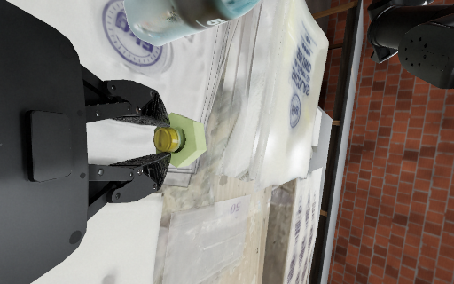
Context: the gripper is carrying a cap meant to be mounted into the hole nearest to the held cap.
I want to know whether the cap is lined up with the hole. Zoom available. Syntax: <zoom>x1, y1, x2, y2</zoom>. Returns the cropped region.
<zoom>120, 80, 220, 180</zoom>
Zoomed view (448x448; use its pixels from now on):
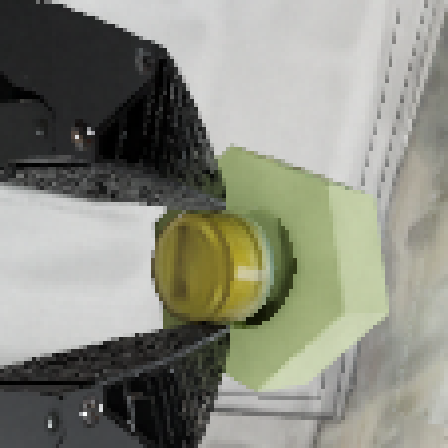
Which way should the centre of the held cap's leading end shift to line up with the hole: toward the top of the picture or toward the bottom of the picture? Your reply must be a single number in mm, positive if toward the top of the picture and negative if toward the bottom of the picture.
0.4
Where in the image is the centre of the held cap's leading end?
(230, 267)
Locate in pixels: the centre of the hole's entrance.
(242, 266)
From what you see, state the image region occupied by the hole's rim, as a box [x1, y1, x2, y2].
[192, 204, 296, 328]
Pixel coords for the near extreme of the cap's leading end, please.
(274, 270)
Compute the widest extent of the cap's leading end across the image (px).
111 px
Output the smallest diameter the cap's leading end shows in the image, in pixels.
85 px
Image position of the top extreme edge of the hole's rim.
(247, 204)
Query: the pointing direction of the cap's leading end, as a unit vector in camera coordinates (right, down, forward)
[0.42, -0.03, 0.91]
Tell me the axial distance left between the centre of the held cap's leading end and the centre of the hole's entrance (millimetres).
2.9 mm
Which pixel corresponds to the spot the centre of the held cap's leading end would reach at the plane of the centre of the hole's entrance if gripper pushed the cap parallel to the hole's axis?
(237, 267)
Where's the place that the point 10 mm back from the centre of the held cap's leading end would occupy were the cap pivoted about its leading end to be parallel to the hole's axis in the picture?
(204, 265)
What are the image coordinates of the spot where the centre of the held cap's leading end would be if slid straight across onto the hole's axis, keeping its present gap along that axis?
(235, 265)
